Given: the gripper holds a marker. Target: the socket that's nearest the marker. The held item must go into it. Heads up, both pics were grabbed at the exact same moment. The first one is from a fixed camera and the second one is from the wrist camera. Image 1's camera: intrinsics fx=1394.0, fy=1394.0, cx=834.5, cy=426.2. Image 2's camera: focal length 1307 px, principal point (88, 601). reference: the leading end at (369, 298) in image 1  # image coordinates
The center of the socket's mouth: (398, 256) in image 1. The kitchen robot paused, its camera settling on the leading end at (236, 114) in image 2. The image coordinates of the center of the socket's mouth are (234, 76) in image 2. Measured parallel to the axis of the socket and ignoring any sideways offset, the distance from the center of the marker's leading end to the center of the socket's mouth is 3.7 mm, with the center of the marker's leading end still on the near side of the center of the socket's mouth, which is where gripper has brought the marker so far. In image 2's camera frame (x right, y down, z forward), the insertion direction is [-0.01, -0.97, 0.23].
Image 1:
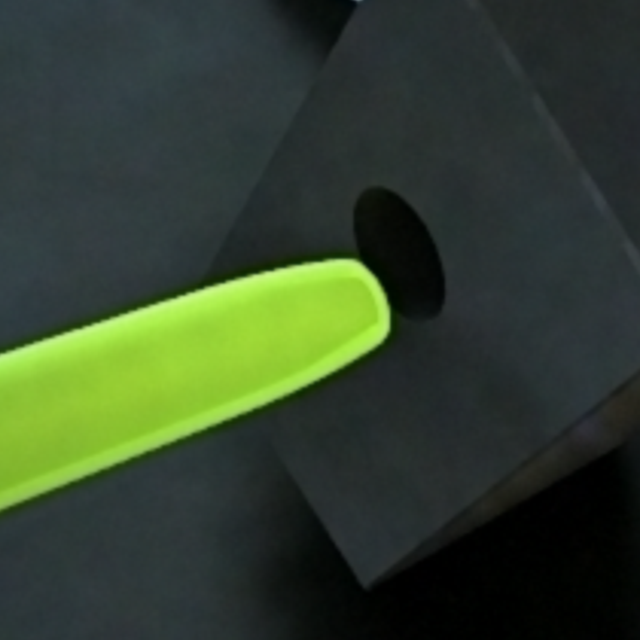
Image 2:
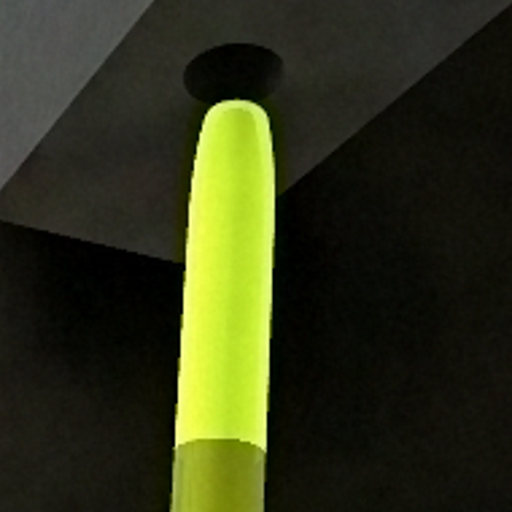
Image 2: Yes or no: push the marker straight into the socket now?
No. Tilt the marker's back end 4.5 degrees right, pivoting on its leading end. Move the marker 3.7 mm to the near side. Then guide it straight in.
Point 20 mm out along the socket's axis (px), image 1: (218, 327)
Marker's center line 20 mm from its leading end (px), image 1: (177, 367)
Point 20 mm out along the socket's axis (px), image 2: (238, 203)
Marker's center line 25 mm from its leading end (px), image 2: (228, 275)
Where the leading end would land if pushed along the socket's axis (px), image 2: (235, 91)
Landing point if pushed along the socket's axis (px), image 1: (400, 286)
